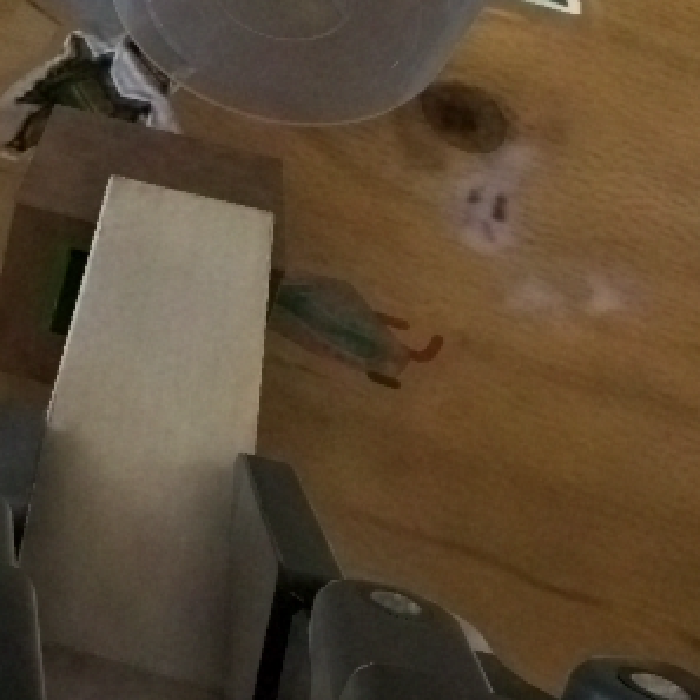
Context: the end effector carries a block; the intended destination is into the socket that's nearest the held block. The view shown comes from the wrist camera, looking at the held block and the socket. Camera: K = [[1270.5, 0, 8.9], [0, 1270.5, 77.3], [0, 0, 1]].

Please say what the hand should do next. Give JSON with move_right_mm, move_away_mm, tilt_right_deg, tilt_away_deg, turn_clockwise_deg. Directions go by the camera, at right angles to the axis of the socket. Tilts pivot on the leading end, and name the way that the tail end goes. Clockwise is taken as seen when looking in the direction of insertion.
{"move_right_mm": -4.8, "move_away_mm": 17.9, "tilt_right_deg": 1, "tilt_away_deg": -13, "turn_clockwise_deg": 1}
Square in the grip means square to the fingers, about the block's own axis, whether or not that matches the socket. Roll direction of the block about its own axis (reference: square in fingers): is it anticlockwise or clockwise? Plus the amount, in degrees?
1 degree anticlockwise
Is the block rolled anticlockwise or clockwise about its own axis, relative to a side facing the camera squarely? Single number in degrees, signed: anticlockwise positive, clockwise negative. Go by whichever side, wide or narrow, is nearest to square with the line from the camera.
-3
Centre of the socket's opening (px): (138, 310)
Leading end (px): (183, 227)
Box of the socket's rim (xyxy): [48, 246, 231, 373]
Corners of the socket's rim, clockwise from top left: (67, 246), (231, 289), (207, 373), (48, 331)
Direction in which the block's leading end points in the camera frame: [0.22, -0.53, 0.82]
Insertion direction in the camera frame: [0.18, -0.33, 0.93]
